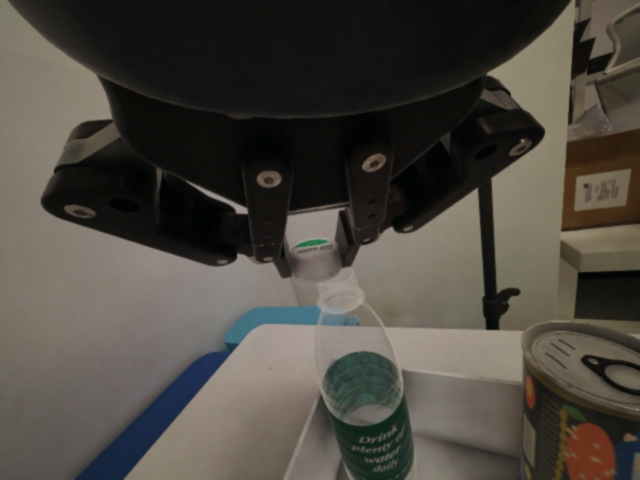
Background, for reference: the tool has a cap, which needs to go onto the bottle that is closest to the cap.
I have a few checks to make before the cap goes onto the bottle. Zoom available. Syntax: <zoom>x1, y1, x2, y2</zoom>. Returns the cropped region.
<zoom>240, 210, 370, 340</zoom>
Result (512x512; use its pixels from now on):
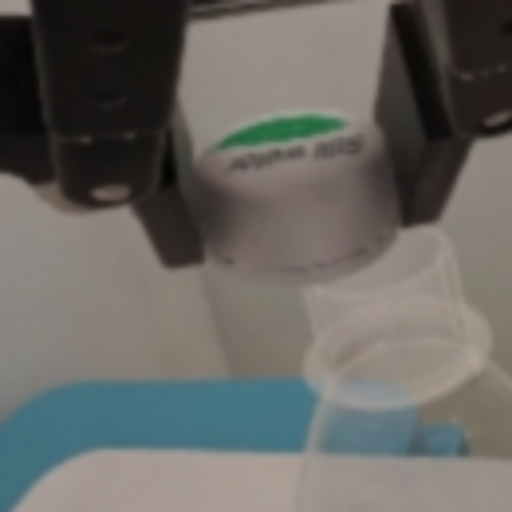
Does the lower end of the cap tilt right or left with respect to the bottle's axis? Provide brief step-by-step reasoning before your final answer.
Lower end at (303, 232)
10 mm back along its center line: (295, 179)
If it were straight, that would be at (288, 178)
The difference has a component of 6.1 px right
At about 6.09 px/mm, that's 6.1 / 6.09 = 1.0 mm
Its top leans asin(1.0 / 10) = 6° that way, so its lower end points left
=> left
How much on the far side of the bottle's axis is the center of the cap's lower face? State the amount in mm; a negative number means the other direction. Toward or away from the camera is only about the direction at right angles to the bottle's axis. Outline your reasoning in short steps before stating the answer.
Lower end at (303, 232), bottle at (374, 257)
Gap along the axis ≈ 4.9 mm
Pushed straight on, it lands at (310, 258)
Its miss has a component of 14.8 px farther from the camera
Scale that way ≈ 2.57 px/mm
Offset = 14.8 / 2.57 = 5.8 mm
=> +5.8
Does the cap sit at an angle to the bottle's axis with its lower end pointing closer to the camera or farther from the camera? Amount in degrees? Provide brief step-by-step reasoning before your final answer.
If it were straight, the cap would be seen about 67° from end-on
It's seen about 60° from end-on
Its top leans 67 - 60 = 7° closer to the camera, so its lower end points farther from the camera
=> 7° farther
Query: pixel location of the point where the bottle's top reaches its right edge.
(449, 238)
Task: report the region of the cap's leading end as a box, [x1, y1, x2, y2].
[207, 186, 400, 288]
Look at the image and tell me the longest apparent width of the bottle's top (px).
156
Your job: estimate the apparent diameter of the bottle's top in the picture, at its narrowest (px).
68
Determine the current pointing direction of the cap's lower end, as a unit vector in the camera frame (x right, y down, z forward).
[0.13, 0.91, 0.39]
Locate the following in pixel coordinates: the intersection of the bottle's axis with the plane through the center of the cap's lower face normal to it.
(367, 230)
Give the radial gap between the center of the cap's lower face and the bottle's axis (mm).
11.8
